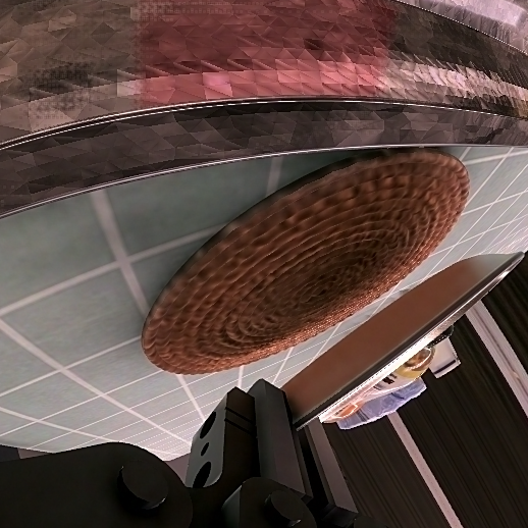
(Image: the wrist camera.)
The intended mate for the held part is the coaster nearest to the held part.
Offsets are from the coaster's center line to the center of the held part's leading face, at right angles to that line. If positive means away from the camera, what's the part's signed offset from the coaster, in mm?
-14 mm
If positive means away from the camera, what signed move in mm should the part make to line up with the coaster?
+14 mm
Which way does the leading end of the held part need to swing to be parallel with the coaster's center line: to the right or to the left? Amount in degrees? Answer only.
Right, 7°
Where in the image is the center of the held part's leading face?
(356, 354)
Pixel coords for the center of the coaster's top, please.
(325, 290)
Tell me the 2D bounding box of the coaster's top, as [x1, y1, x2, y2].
[145, 154, 470, 376]
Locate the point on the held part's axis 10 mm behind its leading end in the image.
(372, 375)
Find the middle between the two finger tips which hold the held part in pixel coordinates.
(264, 436)
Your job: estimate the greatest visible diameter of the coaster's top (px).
369 px
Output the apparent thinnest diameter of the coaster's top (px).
132 px
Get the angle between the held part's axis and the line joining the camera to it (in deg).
84°
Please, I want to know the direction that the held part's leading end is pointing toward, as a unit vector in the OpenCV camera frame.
[-0.57, -0.75, 0.34]
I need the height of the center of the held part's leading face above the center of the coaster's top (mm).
32 mm
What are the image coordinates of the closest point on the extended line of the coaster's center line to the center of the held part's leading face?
(362, 354)
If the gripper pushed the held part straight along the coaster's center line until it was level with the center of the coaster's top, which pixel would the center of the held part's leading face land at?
(315, 284)
